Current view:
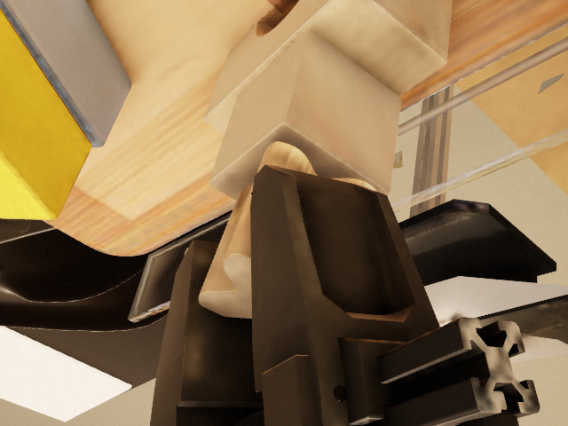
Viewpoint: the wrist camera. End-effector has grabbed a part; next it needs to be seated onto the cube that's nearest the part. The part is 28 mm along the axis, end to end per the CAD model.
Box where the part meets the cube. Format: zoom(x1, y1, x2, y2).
zoom(150, 0, 500, 350)
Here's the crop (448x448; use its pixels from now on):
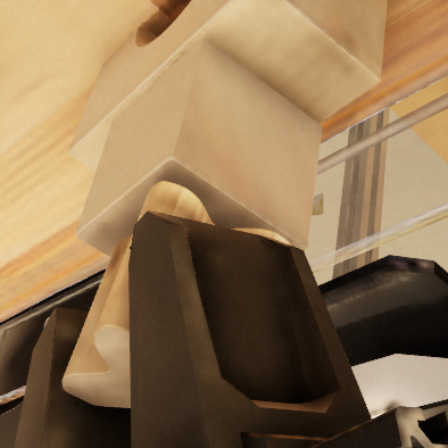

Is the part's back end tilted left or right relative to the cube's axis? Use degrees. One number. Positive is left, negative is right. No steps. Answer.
3.5

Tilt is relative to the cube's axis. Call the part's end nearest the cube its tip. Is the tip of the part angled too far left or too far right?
Too far right

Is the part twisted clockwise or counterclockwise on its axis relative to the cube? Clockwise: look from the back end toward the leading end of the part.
counterclockwise

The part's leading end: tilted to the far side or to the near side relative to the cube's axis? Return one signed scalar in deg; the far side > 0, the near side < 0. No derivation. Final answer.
2.5

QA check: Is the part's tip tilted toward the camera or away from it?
The tip is tilted 2.5° away from the camera.

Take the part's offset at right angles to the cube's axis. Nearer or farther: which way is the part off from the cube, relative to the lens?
Nearer

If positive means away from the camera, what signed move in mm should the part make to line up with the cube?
+4.4 mm

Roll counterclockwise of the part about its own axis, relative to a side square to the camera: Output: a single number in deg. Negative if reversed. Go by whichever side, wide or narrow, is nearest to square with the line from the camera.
-13.3
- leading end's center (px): (199, 249)
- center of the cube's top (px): (186, 243)
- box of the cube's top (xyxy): [70, 156, 311, 312]
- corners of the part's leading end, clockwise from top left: (159, 173), (299, 243), (233, 313), (109, 254)
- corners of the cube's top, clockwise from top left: (70, 237), (170, 156), (311, 251), (199, 312)
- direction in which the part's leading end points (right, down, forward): [0.25, -0.76, 0.60]
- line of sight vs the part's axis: 51.1°
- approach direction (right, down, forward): [0.20, -0.80, 0.57]
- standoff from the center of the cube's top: 3.8 mm
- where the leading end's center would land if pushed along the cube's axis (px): (203, 231)
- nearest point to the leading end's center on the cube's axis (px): (182, 261)
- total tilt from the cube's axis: 4.3°
